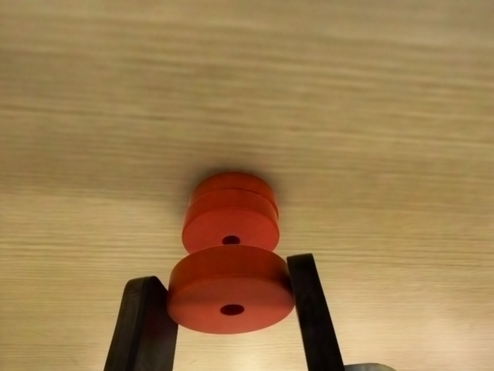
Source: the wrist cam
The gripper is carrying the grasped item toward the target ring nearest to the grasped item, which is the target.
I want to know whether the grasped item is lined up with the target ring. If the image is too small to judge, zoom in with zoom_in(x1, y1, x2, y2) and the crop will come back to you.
zoom_in(120, 110, 360, 350)
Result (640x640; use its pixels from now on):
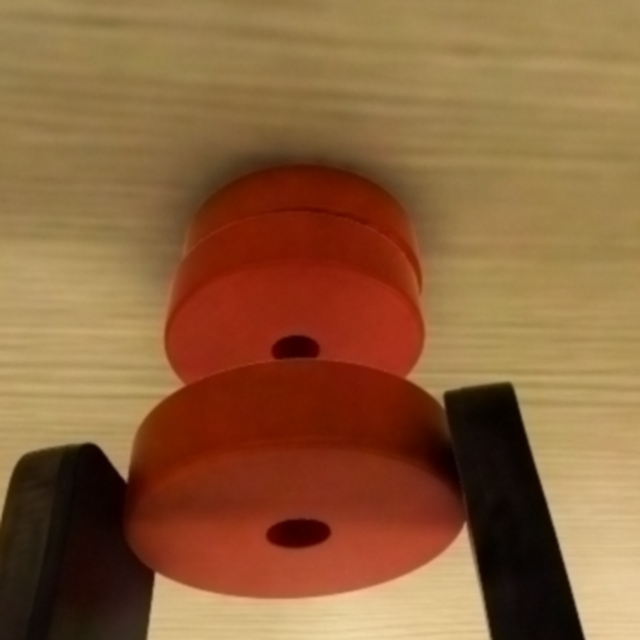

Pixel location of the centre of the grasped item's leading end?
[295, 449]

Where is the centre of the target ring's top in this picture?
[296, 350]

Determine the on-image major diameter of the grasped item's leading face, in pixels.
322 px

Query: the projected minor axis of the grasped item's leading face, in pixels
167 px

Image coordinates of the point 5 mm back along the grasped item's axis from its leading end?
[296, 491]

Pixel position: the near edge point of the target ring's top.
[294, 261]

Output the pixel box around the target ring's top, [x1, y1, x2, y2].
[164, 263, 426, 421]

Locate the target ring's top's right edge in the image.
[426, 347]

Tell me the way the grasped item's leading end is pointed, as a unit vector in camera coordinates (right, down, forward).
[-0.06, -0.69, 0.72]

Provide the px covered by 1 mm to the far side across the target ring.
4.3

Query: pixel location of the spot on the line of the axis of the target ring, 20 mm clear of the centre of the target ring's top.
[298, 485]

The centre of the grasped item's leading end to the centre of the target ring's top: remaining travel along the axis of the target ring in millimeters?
20.6 mm

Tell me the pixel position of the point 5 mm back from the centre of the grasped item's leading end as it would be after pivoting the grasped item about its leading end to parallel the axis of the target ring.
[296, 491]

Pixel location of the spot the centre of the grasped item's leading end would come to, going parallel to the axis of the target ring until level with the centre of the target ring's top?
[293, 308]

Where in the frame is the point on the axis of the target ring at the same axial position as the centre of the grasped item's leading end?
[298, 489]

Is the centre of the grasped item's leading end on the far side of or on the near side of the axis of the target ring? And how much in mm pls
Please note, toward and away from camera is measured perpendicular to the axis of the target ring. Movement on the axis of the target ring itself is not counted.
Near side, 9.3 mm

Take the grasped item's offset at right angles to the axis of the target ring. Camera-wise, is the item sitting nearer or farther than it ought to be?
nearer

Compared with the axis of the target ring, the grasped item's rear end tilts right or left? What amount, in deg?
Right, 1°

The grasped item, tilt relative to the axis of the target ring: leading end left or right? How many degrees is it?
Left, 1°

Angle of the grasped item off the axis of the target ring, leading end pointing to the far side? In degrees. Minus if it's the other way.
0
